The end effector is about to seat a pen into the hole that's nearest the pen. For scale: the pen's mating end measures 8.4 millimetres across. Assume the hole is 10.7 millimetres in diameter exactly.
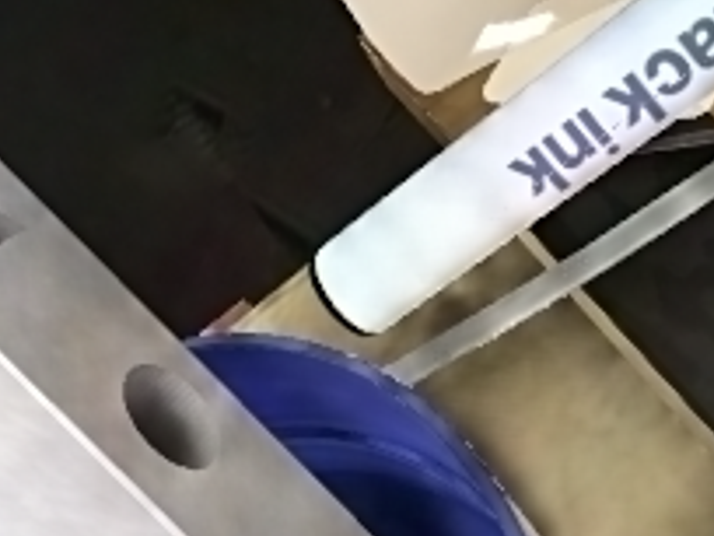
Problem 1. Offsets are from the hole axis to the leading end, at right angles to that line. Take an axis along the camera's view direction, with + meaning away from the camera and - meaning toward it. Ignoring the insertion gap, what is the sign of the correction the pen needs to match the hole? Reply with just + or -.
-

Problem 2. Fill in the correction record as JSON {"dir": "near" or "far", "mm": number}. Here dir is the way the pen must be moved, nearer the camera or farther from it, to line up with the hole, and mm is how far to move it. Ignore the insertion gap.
{"dir": "near", "mm": 5}

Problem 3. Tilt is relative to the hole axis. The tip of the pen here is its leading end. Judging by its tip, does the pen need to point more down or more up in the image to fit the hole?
down

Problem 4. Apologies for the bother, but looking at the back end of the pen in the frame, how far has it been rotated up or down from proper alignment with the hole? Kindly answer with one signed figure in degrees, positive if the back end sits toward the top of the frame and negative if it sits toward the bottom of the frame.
-3.7°
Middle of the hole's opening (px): [173, 415]
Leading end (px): [339, 299]
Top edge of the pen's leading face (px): [307, 258]
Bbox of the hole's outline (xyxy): [122, 364, 221, 470]
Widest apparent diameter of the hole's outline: 126 px
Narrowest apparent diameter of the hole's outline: 71 px
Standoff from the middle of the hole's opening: 17 mm
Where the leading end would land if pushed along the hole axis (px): [209, 412]
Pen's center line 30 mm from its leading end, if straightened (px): [639, 36]
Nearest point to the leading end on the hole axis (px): [308, 295]
